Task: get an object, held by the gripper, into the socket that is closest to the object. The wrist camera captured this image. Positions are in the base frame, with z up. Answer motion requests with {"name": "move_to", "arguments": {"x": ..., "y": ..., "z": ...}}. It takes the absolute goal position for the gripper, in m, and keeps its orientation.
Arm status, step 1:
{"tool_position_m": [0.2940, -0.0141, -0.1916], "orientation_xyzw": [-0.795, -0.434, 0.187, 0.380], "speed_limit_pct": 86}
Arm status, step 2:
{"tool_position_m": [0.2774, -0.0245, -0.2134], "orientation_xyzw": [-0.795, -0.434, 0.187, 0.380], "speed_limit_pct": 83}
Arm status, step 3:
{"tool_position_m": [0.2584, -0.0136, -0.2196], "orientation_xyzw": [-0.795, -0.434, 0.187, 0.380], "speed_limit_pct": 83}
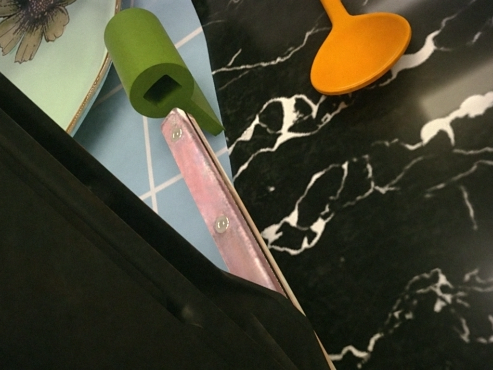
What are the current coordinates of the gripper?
[0.2584, -0.0136, -0.2196]

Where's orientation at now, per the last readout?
[-0.795, -0.434, 0.187, 0.380]

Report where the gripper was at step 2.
[0.2774, -0.0245, -0.2134]
